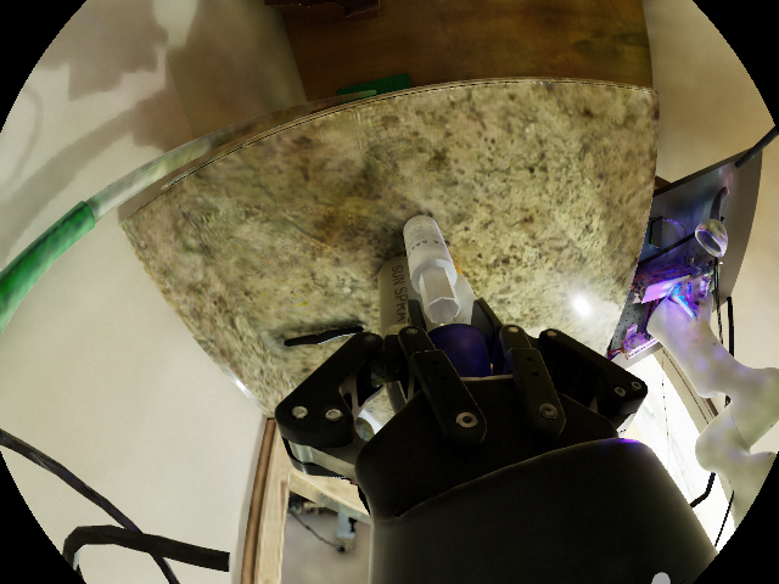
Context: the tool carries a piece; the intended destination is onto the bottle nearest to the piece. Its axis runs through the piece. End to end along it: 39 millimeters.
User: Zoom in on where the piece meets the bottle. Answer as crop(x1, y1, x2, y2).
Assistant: crop(370, 260, 510, 400)
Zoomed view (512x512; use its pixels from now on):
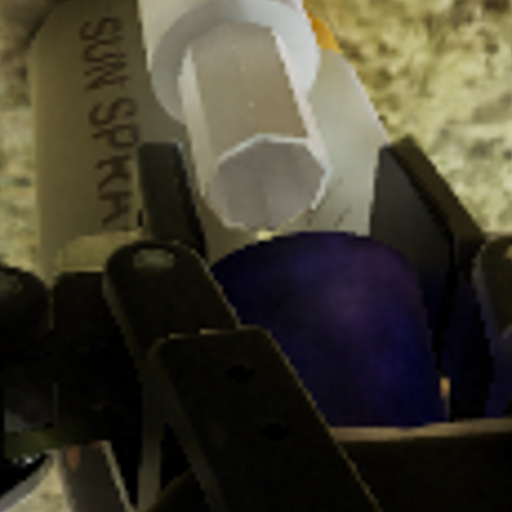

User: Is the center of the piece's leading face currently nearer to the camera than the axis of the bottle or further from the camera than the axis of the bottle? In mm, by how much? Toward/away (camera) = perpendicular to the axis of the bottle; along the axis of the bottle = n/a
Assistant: 9.8 mm nearer

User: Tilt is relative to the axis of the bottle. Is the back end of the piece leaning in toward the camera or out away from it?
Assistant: away

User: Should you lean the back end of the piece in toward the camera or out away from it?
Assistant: toward

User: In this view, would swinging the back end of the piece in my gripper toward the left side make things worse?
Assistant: Yes

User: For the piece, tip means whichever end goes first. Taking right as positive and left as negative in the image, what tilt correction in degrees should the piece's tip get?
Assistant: -4°

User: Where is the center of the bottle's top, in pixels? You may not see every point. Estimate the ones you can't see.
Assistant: (266, 184)

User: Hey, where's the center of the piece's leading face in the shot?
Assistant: (300, 307)

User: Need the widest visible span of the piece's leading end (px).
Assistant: 241

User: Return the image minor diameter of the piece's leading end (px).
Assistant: 140

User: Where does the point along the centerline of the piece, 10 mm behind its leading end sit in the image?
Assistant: (309, 363)

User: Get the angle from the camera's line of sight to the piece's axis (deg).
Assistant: 54

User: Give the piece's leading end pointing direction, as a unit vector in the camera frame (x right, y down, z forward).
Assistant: [0.02, -0.68, 0.73]

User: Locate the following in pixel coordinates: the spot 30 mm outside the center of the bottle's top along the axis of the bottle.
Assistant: (298, 310)

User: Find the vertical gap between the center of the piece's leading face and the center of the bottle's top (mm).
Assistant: 37.7

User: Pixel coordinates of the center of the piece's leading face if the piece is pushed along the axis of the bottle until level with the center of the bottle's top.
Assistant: (258, 144)

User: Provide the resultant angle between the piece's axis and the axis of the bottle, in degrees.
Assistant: 6

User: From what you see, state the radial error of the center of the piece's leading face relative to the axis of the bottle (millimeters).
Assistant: 9.8
